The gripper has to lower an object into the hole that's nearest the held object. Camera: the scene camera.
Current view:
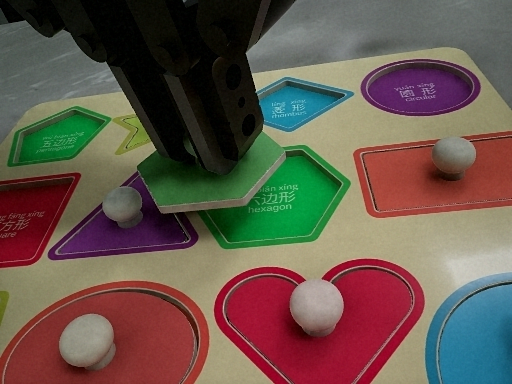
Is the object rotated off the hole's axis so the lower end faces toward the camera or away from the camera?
toward
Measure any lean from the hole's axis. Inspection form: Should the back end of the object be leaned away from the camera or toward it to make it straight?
The back end should be leaned 2.6° toward the camera.
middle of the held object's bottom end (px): (211, 166)
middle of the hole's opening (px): (268, 191)
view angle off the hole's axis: 48.5 degrees
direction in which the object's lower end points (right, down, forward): [0.15, 0.77, 0.62]
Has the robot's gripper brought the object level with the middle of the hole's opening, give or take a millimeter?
no
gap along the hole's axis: 14.8 mm
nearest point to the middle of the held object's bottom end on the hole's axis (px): (262, 158)
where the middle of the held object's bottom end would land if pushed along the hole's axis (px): (220, 198)
